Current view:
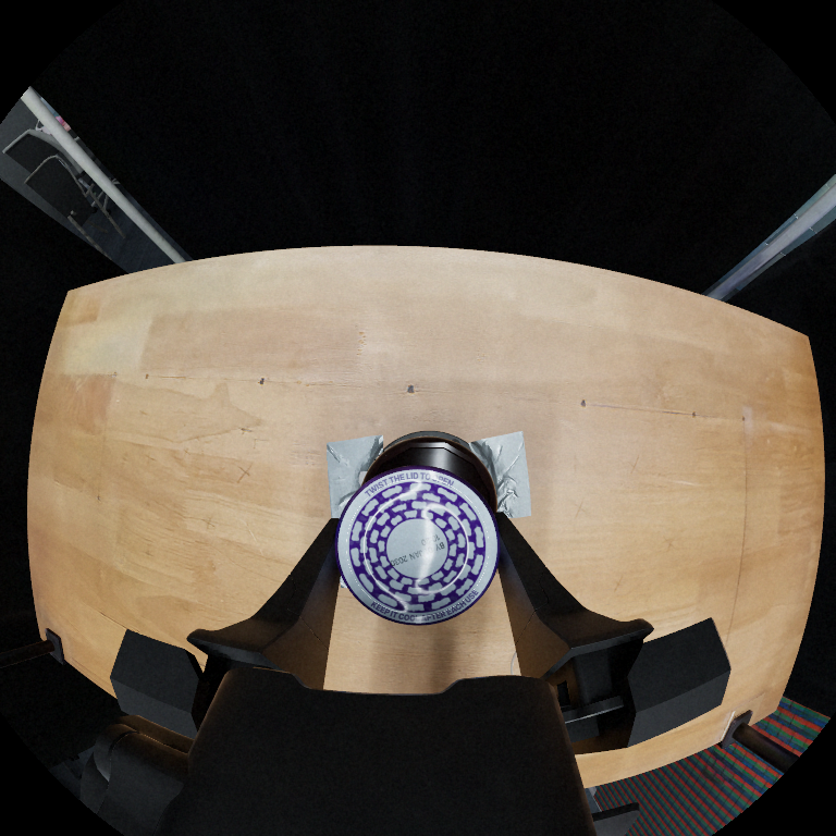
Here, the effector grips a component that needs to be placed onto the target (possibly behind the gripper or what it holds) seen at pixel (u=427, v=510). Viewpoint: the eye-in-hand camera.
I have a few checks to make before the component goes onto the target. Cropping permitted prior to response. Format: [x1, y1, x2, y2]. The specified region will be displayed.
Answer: [240, 390, 600, 750]
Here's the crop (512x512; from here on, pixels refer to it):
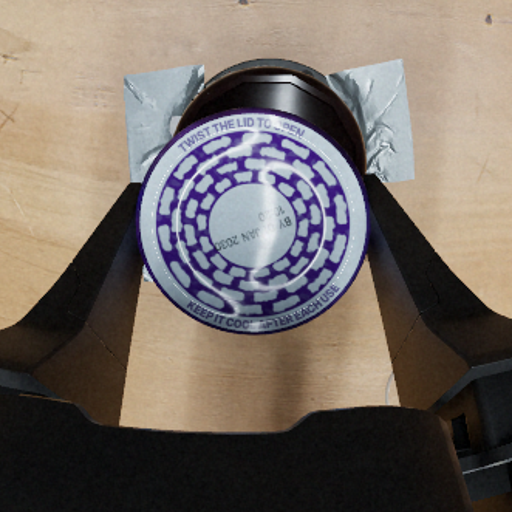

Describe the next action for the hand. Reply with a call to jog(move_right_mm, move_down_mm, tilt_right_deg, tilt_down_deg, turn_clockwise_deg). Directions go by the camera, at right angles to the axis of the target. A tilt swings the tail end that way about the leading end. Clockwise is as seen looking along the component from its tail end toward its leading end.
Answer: jog(3.7, -14.1, 0, 1, 0)
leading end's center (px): [253, 221]
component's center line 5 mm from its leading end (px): [252, 224]
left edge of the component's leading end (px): [140, 217]
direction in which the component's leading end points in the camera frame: [0.03, 0.19, 0.98]
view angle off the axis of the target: 5.1°

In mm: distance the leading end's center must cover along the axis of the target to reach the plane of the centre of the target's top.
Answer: Hard to tell when looking along the axis: about 0 to 13 mm. A side view would settle it.
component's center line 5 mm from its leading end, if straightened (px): [252, 224]
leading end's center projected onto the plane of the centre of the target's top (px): [254, 216]
